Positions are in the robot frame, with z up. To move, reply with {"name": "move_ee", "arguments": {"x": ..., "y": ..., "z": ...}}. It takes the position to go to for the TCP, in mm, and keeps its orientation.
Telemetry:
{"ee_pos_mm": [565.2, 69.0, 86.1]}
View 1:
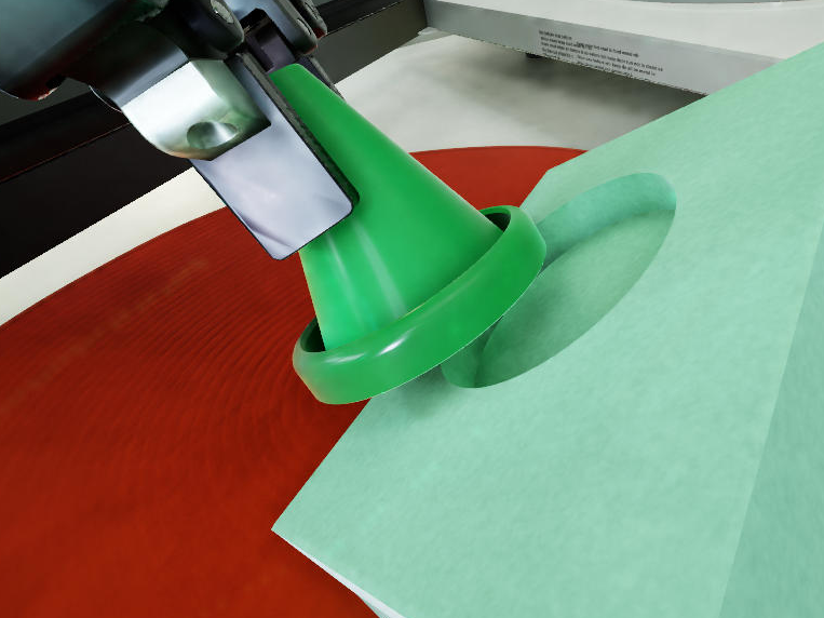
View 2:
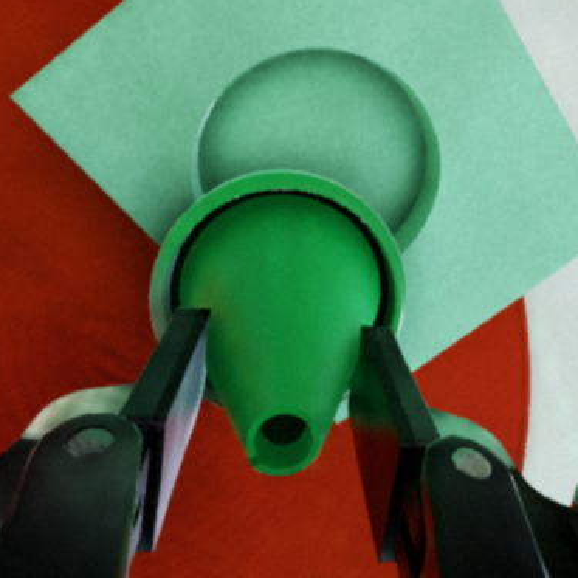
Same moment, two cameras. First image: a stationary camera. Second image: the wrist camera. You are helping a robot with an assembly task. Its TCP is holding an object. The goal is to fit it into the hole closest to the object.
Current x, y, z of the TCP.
[565.2, 69.0, 86.1]
